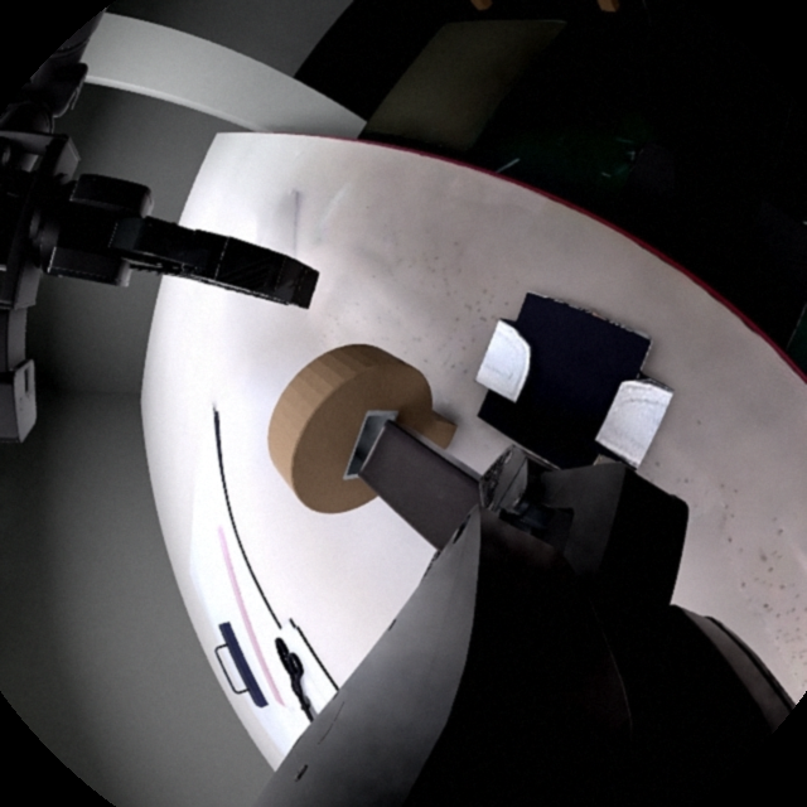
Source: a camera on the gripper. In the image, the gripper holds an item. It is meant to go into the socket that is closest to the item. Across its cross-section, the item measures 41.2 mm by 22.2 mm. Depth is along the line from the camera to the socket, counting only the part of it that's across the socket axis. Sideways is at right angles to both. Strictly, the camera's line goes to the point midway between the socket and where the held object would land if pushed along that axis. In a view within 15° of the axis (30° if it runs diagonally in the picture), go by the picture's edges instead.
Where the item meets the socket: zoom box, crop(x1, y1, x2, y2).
crop(320, 350, 500, 530)
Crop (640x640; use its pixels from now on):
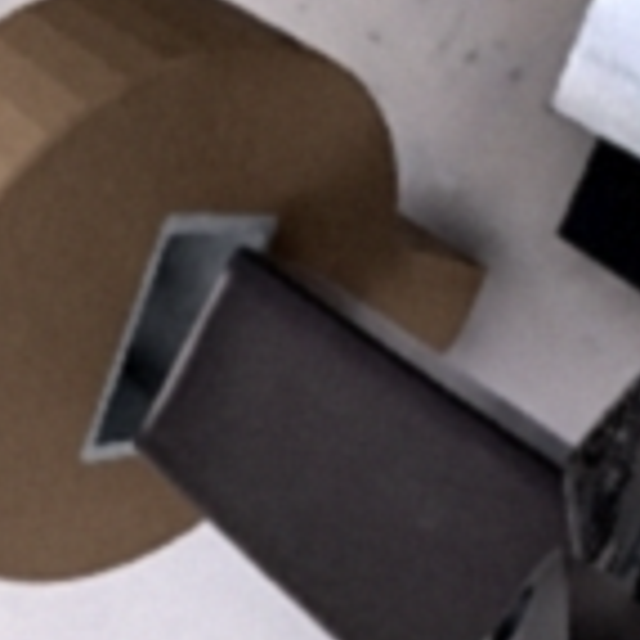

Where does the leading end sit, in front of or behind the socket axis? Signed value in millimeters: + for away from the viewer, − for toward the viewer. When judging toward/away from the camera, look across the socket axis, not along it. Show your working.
Leading end at (223, 356), socket at (179, 340)
Gap along the axis ≈ 3.8 mm
Pushed straight in, it lands at (210, 345)
Its miss has a component of 27.3 px away from the viewer
Scale that way ≈ 3.28 px/mm
Offset = 27.3 / 3.28 = 8.3 mm
Answer: +8.3

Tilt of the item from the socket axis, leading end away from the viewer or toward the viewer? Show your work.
If it were straight, the item would be seen about 56° from end-on
It's seen about 49° from end-on
Its rear end leans 56 - 49 = 7° toward the viewer, so its leading end points away from the viewer
Answer: Away

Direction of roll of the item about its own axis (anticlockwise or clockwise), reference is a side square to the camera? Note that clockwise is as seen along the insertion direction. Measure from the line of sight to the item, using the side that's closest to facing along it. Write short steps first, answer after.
Across its leading end, its midline runs from (172, 454) to (277, 255)
Square to the camera, that would run from (151, 445) to (296, 267)
So it's rolled about 17° anticlockwise
Answer: Anticlockwise

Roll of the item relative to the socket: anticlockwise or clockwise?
Clockwise

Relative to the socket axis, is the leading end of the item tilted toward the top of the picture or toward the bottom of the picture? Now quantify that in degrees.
0 deg
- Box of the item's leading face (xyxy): [128, 240, 316, 460]
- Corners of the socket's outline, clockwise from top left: (169, 232), (266, 232), (188, 431), (92, 447)
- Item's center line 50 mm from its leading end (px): (415, 511)
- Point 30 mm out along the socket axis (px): (293, 438)
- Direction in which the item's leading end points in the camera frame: [-0.62, -0.39, 0.68]
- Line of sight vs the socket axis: 54 deg
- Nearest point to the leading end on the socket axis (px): (192, 351)
